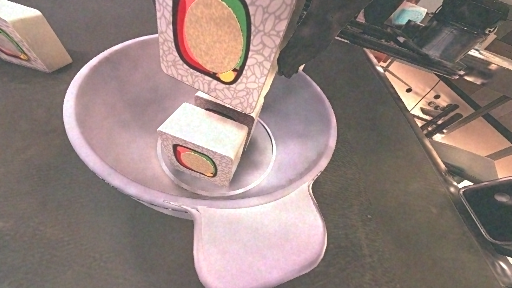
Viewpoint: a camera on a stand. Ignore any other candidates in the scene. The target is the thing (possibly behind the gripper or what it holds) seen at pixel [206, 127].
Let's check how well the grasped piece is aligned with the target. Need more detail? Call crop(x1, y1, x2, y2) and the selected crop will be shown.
crop(100, 0, 380, 280)
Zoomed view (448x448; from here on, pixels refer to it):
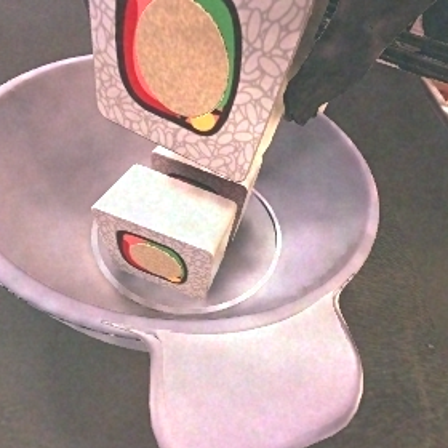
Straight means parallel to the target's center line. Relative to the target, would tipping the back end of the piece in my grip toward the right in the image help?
No
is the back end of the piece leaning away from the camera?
yes
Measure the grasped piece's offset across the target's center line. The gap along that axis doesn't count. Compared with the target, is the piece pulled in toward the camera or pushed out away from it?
Pushed out
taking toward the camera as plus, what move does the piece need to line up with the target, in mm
+14 mm
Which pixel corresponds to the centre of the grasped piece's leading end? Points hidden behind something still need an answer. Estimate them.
(196, 169)
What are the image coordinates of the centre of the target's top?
(171, 203)
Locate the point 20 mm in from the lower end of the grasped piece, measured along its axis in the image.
(209, 111)
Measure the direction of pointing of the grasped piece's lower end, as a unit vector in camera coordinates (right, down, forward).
[-0.32, 0.66, 0.68]
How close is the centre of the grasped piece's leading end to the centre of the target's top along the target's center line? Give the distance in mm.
2 mm
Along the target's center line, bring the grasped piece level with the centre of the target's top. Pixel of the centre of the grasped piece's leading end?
(196, 174)
